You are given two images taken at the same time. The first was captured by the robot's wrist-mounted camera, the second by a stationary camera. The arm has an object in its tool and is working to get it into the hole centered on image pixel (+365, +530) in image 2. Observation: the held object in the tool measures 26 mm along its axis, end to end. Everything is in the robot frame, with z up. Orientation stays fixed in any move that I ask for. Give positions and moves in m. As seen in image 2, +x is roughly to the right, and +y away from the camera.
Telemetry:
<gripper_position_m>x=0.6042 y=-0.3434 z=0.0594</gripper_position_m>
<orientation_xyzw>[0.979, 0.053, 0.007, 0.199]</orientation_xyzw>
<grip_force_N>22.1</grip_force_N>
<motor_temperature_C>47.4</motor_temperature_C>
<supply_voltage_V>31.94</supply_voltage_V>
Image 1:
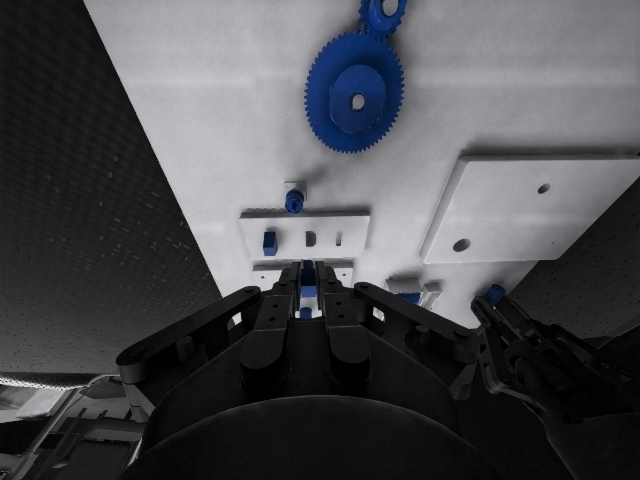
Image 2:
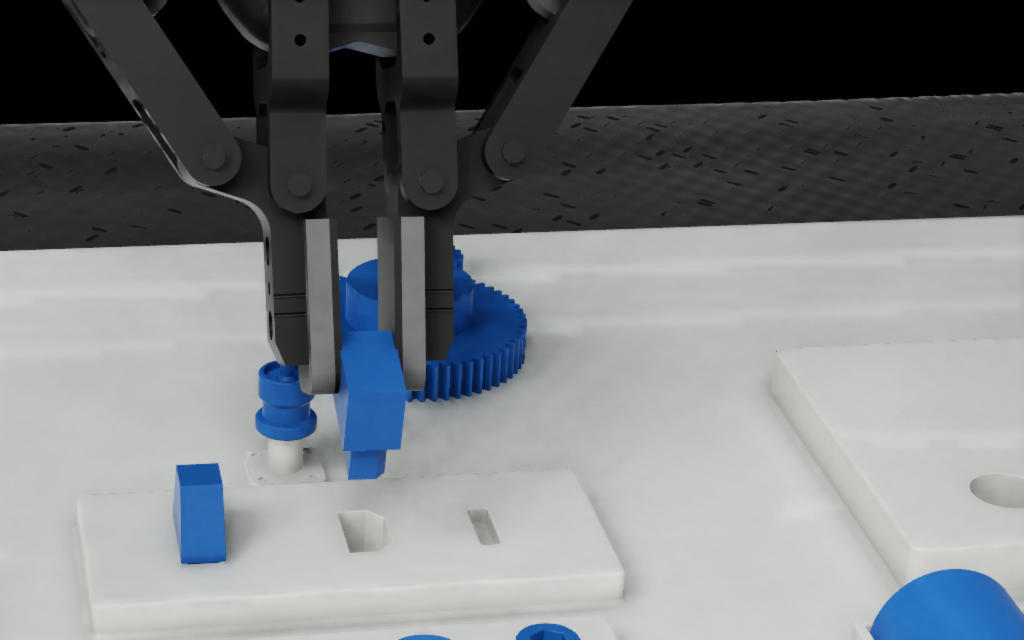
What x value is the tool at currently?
0.6042
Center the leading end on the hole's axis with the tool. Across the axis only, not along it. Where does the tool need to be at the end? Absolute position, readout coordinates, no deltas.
x=0.6061 y=-0.3334 z=0.0594
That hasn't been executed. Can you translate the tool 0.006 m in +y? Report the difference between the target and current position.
x=0.0000 y=0.0060 z=0.0000
